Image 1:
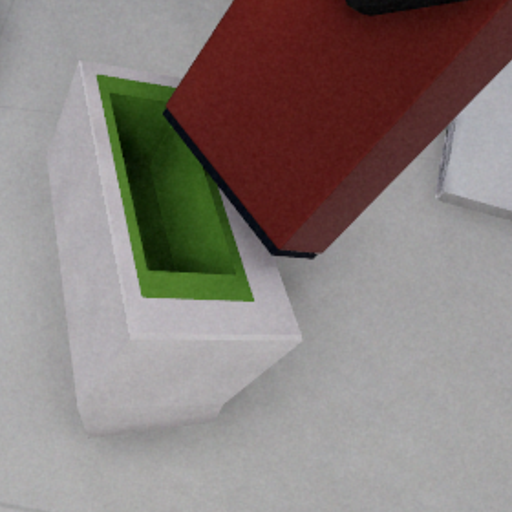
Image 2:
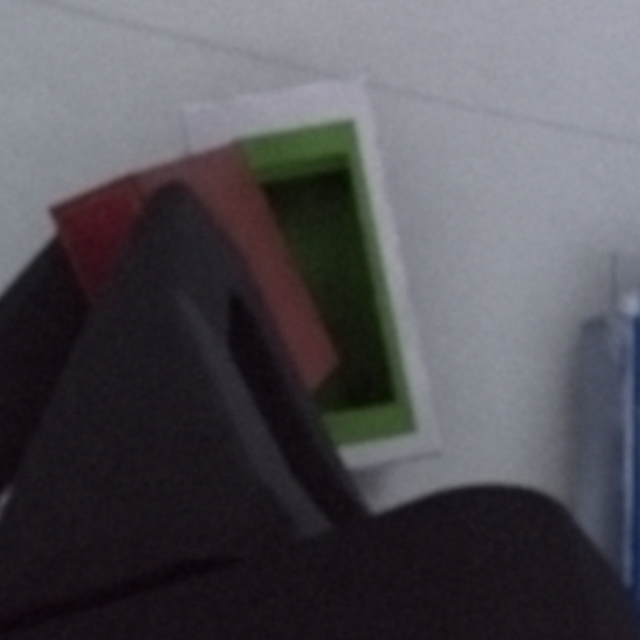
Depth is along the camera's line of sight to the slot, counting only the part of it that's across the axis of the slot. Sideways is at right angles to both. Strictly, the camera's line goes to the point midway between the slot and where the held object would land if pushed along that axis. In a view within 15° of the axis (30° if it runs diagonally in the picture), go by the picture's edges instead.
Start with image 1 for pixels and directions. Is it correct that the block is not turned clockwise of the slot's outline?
Yes
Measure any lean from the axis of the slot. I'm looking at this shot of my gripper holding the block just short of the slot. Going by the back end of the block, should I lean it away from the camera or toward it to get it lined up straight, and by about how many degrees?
Toward the camera, 18°
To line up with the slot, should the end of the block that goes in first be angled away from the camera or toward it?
away
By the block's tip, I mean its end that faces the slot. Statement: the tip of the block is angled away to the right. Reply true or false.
false
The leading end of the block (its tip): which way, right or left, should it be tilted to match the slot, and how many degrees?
Right, 3°
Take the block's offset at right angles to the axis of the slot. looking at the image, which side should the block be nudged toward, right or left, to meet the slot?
left
